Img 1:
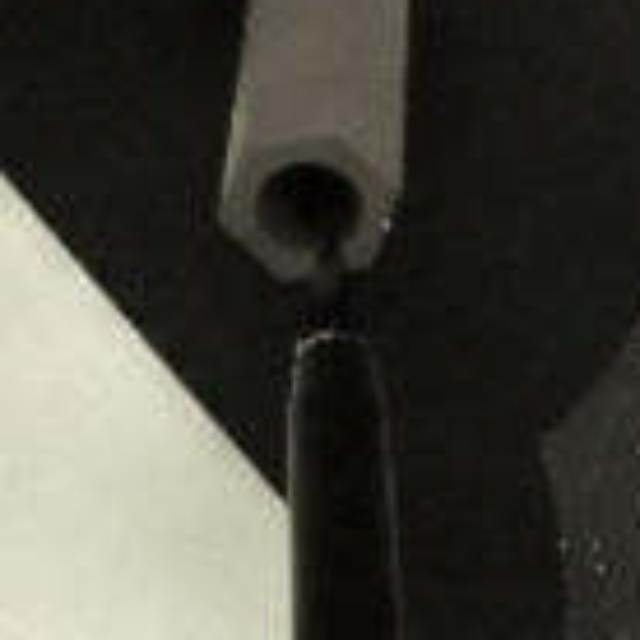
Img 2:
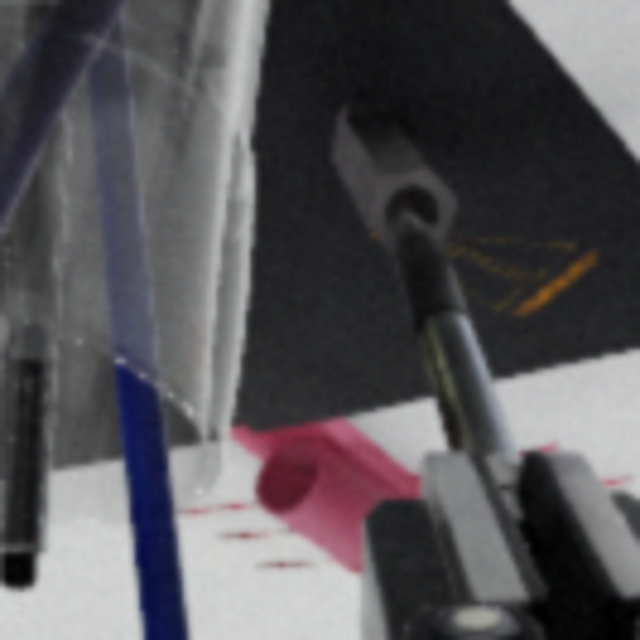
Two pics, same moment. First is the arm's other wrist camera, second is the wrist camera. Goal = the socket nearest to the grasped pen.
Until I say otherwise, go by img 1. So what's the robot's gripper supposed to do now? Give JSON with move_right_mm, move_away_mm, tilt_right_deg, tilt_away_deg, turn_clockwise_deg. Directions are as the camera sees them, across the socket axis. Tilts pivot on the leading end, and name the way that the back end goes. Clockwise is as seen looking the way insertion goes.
{"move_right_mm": -2.2, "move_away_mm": -0.6, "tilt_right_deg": -4, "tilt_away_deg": 1, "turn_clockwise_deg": 0}
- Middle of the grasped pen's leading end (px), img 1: (329, 242)
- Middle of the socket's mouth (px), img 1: (308, 207)
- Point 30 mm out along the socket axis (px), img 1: (291, 396)
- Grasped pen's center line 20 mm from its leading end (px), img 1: (334, 367)
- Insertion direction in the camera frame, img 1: [0.04, -0.57, 0.82]
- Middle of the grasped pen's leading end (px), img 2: (404, 214)
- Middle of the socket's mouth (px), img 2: (412, 213)
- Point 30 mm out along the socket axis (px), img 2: (440, 256)
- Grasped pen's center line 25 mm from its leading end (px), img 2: (417, 252)
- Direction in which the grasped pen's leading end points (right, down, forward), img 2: [0.00, -0.33, 0.95]
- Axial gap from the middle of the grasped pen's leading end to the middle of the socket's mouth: 4.8 mm
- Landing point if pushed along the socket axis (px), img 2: (401, 208)
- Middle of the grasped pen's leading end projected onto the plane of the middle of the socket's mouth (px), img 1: (331, 215)
